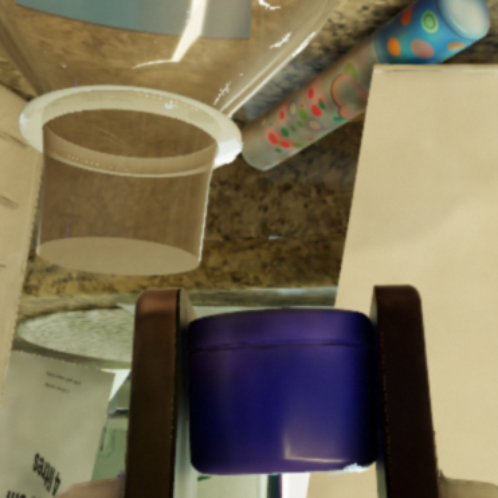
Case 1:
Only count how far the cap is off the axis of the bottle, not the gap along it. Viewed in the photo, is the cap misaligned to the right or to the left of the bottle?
Right

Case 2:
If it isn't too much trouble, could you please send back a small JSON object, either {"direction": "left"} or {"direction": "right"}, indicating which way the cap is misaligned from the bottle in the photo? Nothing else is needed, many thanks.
{"direction": "right"}

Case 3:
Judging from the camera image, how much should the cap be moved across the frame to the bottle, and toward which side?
24.4 mm toward the left

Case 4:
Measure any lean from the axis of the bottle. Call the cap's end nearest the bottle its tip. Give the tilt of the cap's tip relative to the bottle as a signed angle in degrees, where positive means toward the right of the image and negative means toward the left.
-4°

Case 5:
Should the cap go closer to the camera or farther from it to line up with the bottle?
Closer

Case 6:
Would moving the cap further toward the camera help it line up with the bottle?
Yes

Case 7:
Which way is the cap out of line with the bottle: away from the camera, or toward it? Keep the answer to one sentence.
It is out of line away from the camera.
